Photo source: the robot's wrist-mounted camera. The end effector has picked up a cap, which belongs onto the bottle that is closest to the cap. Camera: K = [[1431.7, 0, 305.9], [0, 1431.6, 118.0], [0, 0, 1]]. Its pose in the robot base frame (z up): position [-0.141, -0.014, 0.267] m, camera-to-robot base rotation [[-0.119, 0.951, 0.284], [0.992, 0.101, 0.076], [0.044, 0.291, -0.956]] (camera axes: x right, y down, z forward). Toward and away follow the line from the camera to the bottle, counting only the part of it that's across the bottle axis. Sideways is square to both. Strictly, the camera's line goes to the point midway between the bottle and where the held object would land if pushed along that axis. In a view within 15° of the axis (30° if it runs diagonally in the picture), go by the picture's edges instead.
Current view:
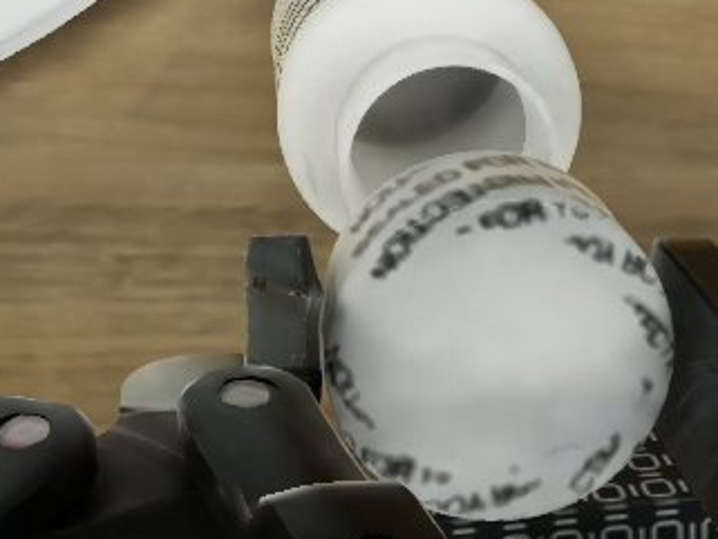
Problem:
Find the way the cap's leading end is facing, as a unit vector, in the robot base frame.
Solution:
[0.03, -0.01, -1.00]
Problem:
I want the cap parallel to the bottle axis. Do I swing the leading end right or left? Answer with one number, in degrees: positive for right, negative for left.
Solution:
1.4
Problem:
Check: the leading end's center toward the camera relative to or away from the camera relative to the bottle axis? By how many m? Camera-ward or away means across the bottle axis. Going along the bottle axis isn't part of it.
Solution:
Away, 0.0064 m
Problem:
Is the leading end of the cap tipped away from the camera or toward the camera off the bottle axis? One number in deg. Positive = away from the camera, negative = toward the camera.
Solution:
1.0
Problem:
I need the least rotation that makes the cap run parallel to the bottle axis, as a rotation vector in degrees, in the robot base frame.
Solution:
[1, 2, 0]
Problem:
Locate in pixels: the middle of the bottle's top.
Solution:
[449, 164]
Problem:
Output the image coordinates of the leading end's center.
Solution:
[478, 300]
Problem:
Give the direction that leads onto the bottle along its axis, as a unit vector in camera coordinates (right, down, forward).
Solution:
[-0.04, -0.29, 0.96]
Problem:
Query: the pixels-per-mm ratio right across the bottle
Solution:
7.3
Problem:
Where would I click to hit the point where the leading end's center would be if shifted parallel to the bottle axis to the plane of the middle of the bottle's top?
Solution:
[445, 212]
